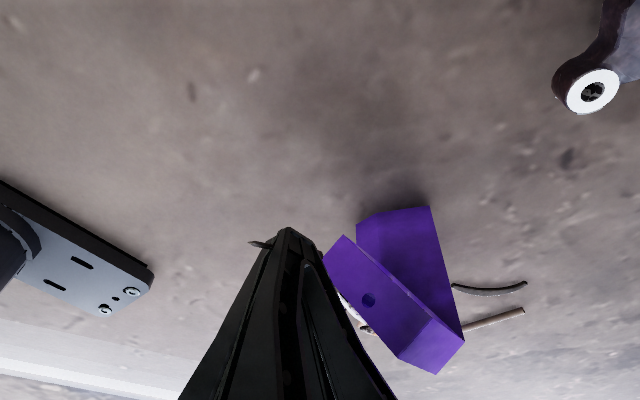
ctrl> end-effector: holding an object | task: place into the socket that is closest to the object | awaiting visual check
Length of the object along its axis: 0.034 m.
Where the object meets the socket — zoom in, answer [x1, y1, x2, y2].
[240, 210, 400, 370]
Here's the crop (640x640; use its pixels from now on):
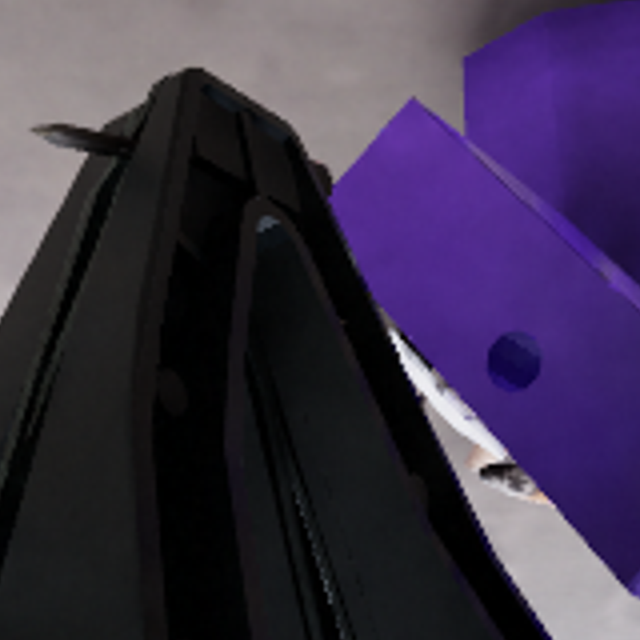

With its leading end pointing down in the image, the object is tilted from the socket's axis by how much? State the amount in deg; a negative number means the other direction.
-12

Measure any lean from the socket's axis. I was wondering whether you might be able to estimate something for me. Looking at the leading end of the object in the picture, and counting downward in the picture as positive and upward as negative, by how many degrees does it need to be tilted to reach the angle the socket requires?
+12°

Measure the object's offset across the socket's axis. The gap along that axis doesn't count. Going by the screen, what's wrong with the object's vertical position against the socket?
It's high

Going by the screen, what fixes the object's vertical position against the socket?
Bring it lower

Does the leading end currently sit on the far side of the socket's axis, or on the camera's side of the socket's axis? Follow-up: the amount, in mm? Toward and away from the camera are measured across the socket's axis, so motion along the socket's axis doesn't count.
far side, 6.4 mm

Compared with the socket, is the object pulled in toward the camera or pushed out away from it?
Pushed out

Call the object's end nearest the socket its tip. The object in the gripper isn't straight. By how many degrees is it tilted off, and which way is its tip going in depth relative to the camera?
9°, tip away from the camera

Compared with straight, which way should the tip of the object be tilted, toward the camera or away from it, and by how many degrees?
Toward the camera, 9°

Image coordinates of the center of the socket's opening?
[514, 361]

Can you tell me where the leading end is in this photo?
[312, 185]

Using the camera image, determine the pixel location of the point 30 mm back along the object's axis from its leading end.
[69, 136]

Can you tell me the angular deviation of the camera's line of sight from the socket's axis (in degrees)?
32°

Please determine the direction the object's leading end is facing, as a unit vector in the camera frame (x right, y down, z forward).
[0.55, 0.23, 0.81]

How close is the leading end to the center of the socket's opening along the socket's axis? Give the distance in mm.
30.4 mm

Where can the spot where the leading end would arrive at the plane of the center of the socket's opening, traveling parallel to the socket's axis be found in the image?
[484, 298]

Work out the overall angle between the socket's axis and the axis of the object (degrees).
15°
